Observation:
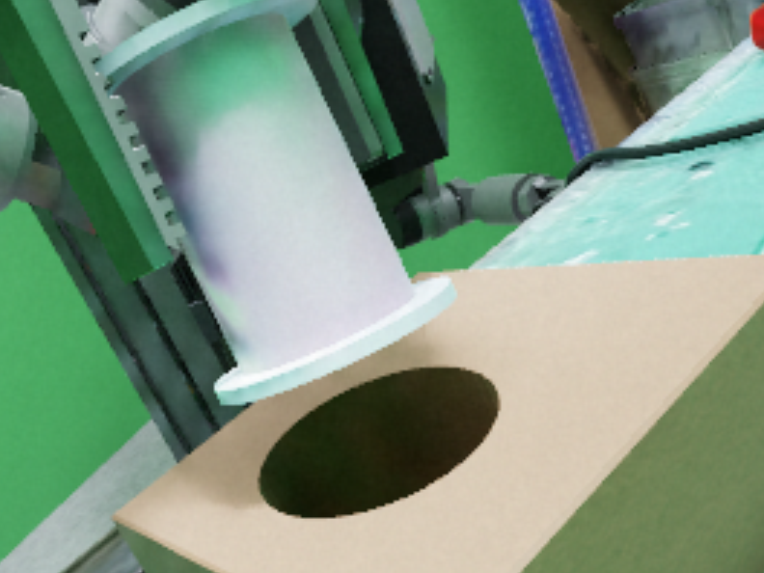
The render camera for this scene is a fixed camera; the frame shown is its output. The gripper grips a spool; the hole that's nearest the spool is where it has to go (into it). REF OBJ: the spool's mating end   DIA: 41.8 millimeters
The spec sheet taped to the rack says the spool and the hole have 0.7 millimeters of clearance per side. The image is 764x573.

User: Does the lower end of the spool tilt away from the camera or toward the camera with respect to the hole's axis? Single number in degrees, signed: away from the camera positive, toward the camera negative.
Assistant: -13
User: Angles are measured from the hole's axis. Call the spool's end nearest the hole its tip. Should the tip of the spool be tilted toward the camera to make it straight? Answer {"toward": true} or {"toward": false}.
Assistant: {"toward": false}
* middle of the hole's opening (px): (373, 435)
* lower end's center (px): (334, 346)
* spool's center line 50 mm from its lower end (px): (201, 65)
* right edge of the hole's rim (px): (492, 382)
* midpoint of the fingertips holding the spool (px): (267, 210)
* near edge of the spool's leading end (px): (344, 366)
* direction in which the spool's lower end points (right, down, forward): [0.44, 0.89, 0.09]
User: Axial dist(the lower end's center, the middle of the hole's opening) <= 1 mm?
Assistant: no
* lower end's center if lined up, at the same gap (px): (331, 348)
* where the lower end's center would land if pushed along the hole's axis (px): (376, 433)
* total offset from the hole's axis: 1 mm
